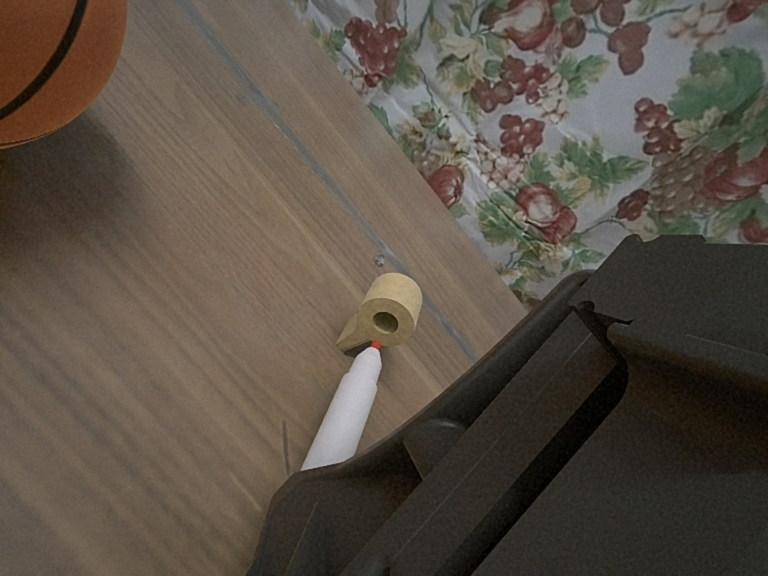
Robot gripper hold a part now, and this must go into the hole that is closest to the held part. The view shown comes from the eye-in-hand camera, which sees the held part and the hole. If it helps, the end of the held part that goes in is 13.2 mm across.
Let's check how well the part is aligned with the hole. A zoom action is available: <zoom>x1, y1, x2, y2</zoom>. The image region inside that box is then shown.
<zoom>300, 300, 430, 430</zoom>
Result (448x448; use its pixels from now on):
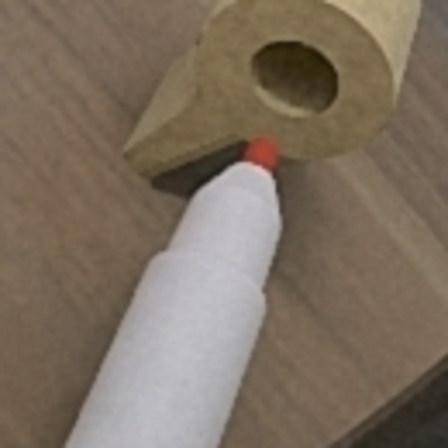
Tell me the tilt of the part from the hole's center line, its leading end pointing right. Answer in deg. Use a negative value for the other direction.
0
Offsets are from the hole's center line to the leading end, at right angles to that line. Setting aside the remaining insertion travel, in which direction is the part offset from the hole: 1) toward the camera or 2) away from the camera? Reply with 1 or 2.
2
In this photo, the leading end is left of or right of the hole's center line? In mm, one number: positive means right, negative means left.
-0.2
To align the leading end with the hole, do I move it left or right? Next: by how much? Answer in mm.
0.2 mm right
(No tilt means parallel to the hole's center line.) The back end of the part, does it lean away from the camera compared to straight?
Yes
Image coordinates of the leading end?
[268, 137]
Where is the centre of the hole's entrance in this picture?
[293, 79]
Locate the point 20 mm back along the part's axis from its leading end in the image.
[224, 245]
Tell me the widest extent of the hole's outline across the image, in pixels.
93
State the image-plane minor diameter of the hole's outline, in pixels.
73
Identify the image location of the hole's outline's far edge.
[280, 112]
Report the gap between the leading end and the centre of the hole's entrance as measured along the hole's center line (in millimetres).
12.1
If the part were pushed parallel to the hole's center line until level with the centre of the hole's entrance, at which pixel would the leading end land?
[288, 89]
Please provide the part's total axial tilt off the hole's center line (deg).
10
